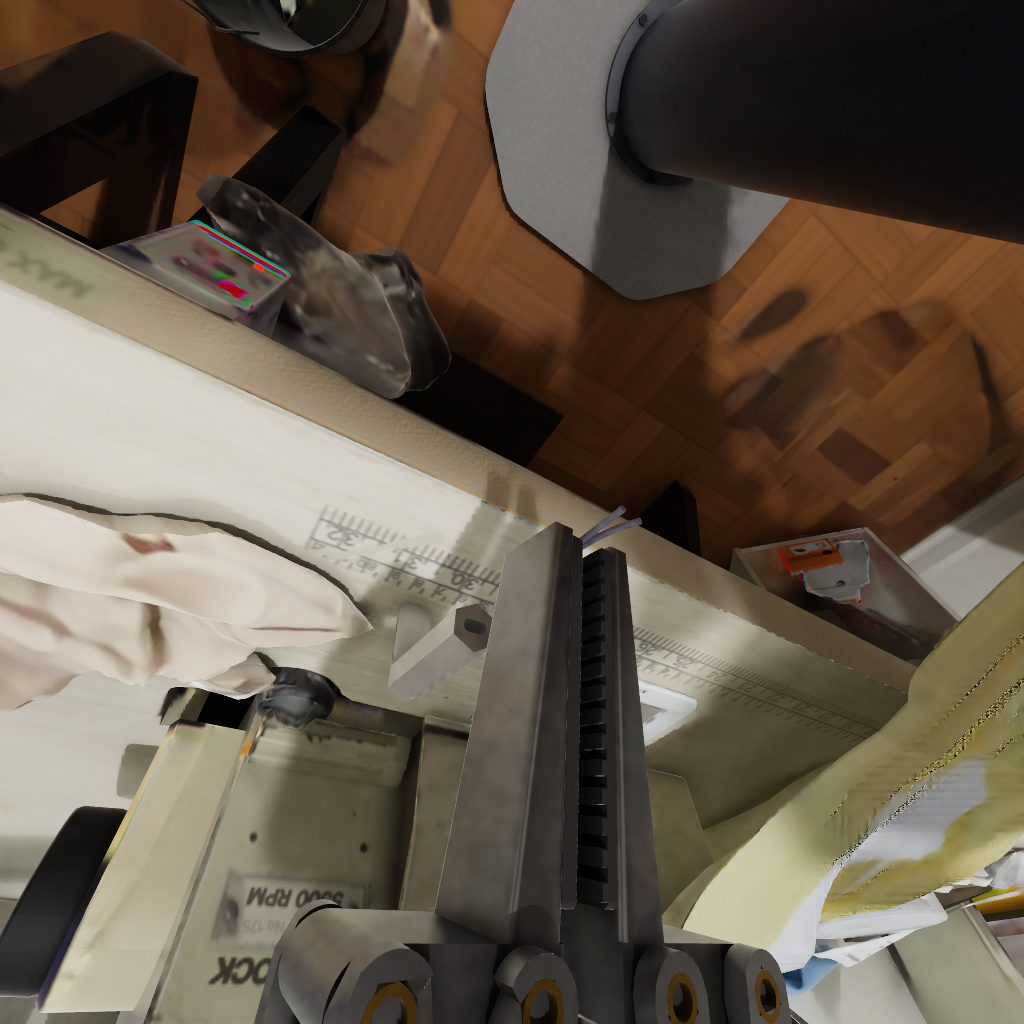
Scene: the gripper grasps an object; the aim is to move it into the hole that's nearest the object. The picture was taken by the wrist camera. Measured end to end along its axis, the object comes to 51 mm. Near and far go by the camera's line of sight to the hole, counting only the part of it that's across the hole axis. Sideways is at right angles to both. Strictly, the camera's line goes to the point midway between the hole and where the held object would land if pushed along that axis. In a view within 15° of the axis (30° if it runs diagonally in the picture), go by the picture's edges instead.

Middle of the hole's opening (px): (475, 626)
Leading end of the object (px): (496, 611)
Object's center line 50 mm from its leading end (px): (624, 512)
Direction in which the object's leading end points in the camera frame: [-0.54, 0.54, 0.64]
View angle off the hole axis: 37°
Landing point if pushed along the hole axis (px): (470, 631)
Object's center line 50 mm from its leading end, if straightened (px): (623, 512)
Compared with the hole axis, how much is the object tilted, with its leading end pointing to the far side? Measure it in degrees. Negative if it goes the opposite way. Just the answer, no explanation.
-1
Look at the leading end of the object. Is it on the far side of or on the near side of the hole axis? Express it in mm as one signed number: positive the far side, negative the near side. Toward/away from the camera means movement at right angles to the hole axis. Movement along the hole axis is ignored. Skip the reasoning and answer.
-2
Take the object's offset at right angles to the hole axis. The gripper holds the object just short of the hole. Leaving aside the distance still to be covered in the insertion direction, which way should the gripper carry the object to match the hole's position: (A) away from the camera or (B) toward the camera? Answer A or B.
A
